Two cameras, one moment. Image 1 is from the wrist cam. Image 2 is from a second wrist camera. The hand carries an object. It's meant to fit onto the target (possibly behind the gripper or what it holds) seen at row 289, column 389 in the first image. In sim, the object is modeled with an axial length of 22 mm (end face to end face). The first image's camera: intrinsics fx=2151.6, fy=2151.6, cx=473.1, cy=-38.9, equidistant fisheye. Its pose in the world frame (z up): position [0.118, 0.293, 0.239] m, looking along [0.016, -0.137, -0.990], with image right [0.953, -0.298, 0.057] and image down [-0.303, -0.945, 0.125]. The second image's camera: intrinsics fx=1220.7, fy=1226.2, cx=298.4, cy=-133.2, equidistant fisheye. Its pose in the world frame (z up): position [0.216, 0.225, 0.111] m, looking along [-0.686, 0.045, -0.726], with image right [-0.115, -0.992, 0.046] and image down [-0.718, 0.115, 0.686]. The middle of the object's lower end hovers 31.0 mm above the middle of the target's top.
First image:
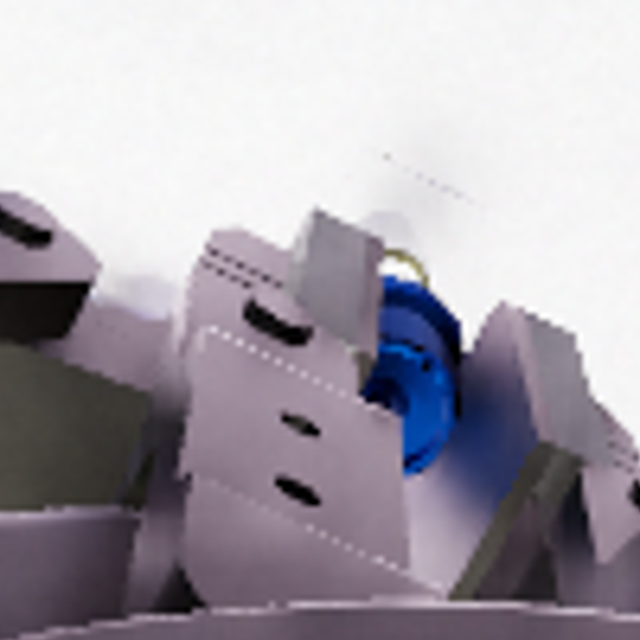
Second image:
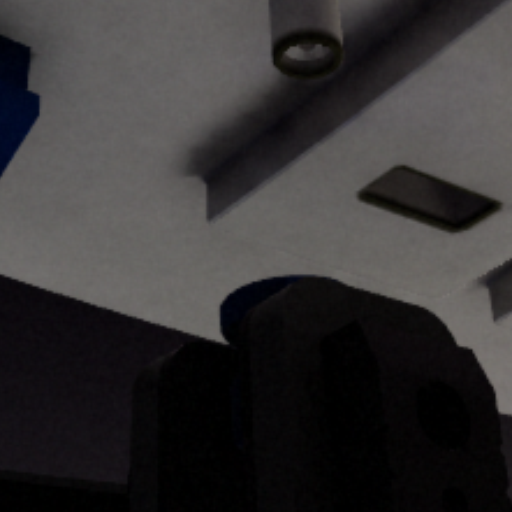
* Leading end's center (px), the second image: (287, 300)

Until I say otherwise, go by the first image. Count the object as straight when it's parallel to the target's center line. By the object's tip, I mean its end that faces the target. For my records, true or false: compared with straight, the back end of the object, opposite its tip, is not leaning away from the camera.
False

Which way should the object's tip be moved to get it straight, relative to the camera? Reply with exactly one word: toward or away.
away
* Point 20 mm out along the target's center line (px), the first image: (393, 347)
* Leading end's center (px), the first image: (387, 346)
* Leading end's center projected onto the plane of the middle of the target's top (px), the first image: (382, 256)
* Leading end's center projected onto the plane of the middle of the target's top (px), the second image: (276, 61)

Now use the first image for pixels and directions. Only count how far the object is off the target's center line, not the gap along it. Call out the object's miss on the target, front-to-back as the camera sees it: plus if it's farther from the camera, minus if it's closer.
-3.6 mm
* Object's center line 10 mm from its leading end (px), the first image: (384, 387)
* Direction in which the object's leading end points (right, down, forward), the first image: [-0.01, -0.18, 0.98]

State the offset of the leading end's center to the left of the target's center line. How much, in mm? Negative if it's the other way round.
0.5
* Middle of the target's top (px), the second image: (308, 60)

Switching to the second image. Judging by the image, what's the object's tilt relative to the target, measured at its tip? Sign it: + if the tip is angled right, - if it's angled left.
-3°

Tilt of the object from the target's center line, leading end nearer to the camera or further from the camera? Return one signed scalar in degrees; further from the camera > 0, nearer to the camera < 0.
-3

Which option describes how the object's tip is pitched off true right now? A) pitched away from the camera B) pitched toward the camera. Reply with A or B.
B
